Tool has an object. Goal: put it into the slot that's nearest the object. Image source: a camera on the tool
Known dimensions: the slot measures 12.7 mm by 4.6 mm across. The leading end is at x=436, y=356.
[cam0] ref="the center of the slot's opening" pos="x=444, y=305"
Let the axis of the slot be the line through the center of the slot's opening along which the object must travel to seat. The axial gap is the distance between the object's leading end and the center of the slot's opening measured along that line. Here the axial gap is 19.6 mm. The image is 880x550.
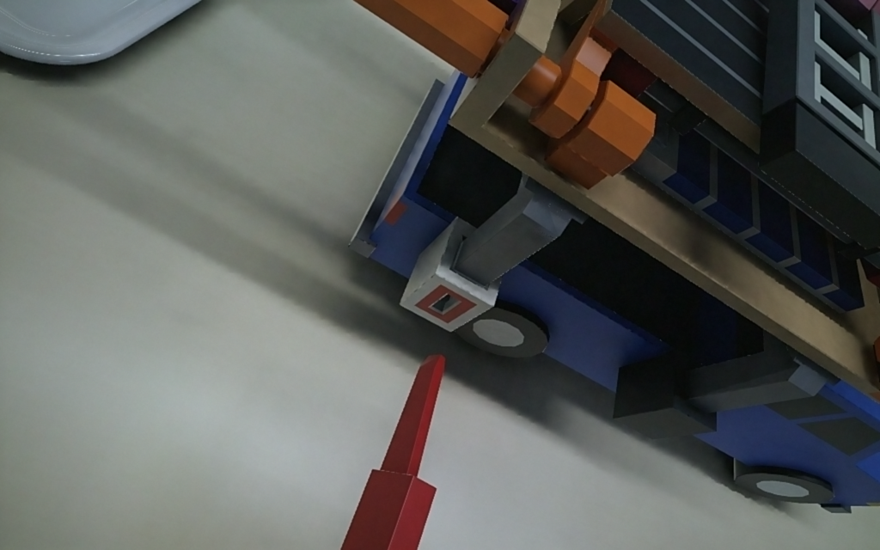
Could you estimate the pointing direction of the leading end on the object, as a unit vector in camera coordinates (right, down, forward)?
[0.32, -0.80, 0.51]

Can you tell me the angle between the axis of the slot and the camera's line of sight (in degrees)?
61

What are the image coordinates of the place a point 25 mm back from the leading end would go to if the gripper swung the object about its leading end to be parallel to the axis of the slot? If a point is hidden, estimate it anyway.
x=408, y=433

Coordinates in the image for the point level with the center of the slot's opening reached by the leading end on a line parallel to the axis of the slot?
x=455, y=304

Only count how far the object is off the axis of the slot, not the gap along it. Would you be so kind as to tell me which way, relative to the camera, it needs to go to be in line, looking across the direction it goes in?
Away from the camera

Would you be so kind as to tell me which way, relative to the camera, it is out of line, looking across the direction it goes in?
Toward the camera

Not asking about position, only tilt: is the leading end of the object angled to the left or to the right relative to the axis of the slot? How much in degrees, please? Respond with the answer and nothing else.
0°

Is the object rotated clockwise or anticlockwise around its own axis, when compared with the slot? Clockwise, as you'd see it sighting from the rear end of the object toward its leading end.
clockwise

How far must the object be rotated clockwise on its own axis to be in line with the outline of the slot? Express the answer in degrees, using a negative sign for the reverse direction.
-18

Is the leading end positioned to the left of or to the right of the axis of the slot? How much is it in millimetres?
3.3 mm right
